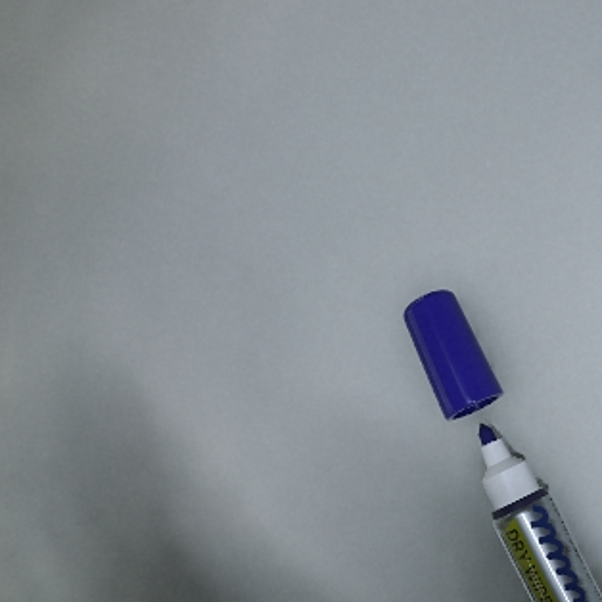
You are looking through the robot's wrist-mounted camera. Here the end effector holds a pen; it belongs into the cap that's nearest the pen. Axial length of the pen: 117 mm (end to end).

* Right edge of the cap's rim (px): [498, 396]
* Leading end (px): [480, 422]
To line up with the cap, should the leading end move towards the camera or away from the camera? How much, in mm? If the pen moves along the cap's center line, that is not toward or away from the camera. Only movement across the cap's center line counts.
Unclear from this view: probably between 4.0 mm towards and 14.0 mm away. I'd look again from closer, or from another side.
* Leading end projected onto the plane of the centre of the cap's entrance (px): [473, 407]
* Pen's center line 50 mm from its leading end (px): [555, 574]
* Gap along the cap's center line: 4.8 mm
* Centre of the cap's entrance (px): [475, 407]
